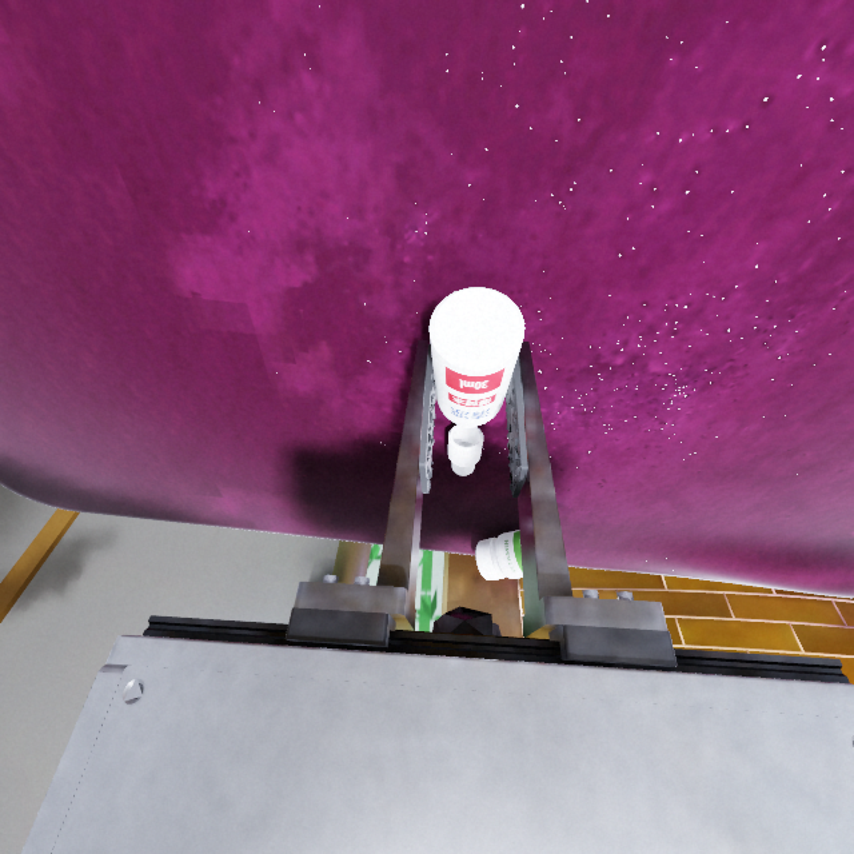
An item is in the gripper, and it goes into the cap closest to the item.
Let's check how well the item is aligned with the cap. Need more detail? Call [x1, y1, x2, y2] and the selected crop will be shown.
[320, 280, 540, 500]
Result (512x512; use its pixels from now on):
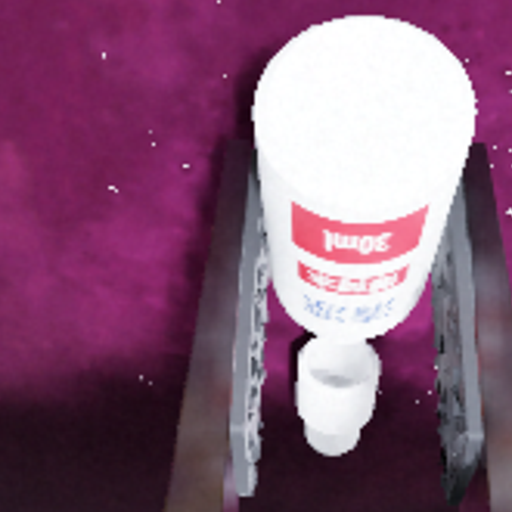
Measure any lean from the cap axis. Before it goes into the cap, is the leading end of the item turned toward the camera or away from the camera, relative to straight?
away
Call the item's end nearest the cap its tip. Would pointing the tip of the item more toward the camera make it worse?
No
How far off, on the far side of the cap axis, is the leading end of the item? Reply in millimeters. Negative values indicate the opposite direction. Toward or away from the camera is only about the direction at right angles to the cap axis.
-3
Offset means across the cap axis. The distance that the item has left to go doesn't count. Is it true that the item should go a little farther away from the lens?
Yes
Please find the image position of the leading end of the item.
(343, 312)
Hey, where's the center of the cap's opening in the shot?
(339, 361)
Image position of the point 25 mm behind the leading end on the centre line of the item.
(348, 266)
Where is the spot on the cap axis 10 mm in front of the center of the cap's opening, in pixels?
(341, 332)
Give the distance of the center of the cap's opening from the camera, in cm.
21.3 cm
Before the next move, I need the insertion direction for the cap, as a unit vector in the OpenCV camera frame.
[0.01, 0.66, 0.75]
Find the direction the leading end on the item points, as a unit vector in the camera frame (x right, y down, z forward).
[0.06, 0.31, 0.95]
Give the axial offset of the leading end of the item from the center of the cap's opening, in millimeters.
20
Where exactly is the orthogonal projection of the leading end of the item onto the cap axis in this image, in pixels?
(344, 300)
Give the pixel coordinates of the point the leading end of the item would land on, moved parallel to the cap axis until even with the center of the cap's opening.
(337, 373)
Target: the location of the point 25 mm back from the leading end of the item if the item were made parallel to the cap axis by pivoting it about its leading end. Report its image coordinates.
(351, 221)
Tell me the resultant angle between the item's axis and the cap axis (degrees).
24
